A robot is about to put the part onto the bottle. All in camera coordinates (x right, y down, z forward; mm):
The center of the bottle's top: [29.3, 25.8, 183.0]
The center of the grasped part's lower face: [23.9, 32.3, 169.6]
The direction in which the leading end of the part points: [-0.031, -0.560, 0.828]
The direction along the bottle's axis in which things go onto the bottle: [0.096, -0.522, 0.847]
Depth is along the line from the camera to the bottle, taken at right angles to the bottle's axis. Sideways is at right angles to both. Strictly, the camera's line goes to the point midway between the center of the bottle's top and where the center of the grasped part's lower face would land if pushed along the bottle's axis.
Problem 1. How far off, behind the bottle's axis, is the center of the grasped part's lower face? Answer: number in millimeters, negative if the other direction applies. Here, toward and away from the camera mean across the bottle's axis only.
-1.9
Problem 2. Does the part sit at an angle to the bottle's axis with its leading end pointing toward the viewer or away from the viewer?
toward
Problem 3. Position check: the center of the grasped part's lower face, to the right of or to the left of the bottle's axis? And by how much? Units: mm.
left, 3.8 mm
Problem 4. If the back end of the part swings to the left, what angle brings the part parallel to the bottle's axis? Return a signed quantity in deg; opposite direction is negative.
6.9
